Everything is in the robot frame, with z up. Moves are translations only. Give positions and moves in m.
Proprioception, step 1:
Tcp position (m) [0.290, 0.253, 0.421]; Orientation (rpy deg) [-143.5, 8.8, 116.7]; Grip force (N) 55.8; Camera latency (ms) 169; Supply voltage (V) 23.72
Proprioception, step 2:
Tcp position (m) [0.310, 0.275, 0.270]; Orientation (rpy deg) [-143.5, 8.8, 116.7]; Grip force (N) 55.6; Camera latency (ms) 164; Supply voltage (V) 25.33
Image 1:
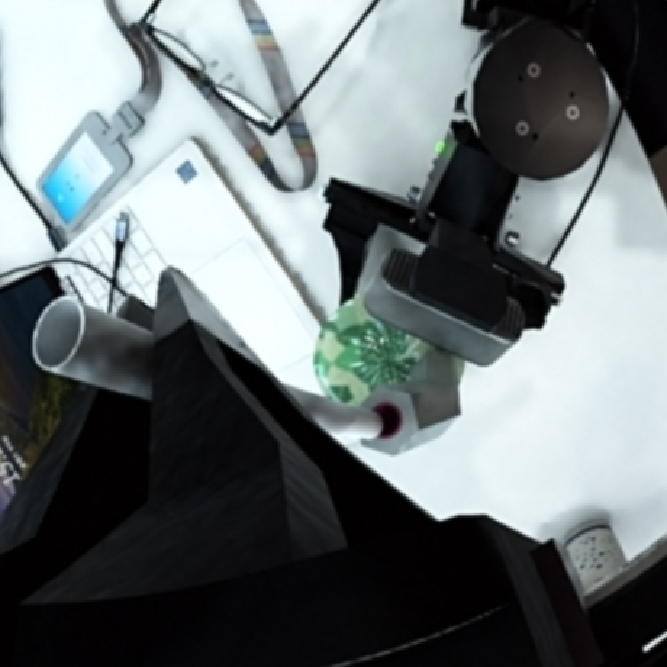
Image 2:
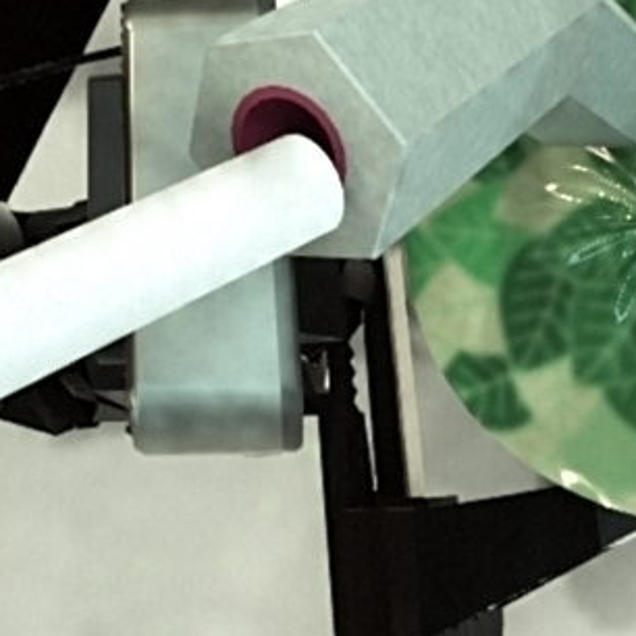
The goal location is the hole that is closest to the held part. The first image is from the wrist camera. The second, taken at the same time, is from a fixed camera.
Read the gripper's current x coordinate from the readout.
0.310 m
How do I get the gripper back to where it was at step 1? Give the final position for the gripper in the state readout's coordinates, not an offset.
[0.290, 0.253, 0.421]
